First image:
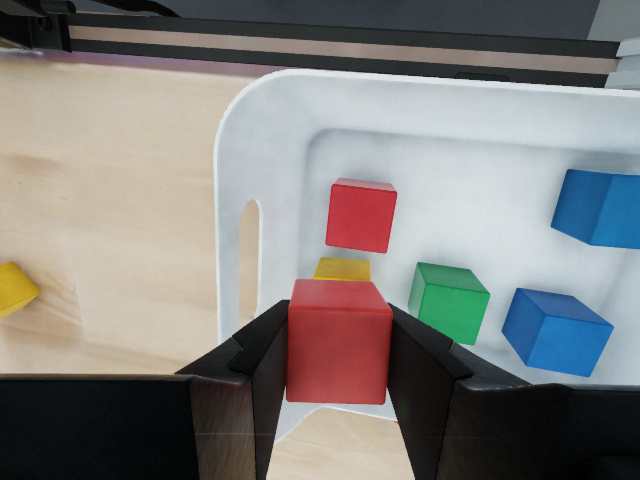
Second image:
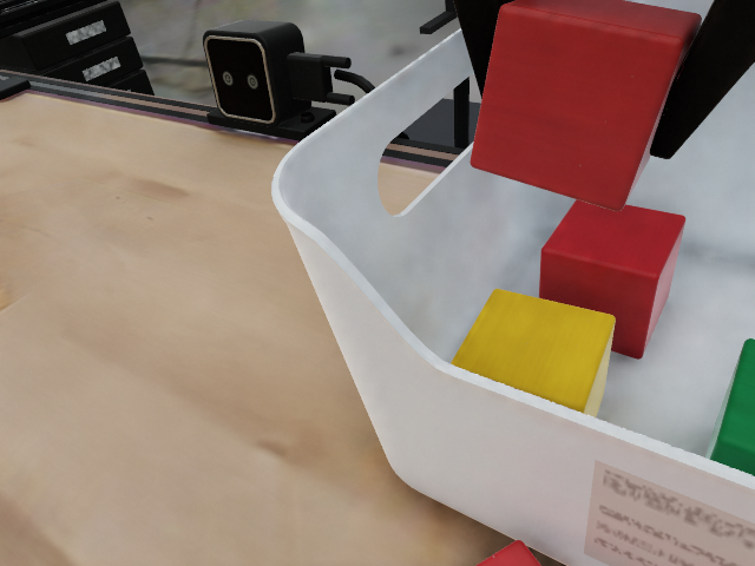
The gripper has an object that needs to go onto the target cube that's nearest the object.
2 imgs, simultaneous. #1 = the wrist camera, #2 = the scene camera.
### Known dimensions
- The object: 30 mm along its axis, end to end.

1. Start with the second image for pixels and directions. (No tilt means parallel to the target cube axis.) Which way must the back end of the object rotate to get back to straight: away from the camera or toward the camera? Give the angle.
Toward the camera, 7°
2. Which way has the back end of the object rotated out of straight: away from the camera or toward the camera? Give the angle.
Away from the camera, 7°
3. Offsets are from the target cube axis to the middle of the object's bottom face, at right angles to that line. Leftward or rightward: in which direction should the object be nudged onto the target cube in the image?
Leftward
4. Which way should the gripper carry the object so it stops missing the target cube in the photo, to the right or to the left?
It should carry it to the left.
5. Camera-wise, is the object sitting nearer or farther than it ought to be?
farther
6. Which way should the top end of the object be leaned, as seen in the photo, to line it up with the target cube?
Left
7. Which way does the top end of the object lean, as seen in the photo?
Right
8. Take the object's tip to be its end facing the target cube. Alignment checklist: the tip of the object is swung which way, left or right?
left
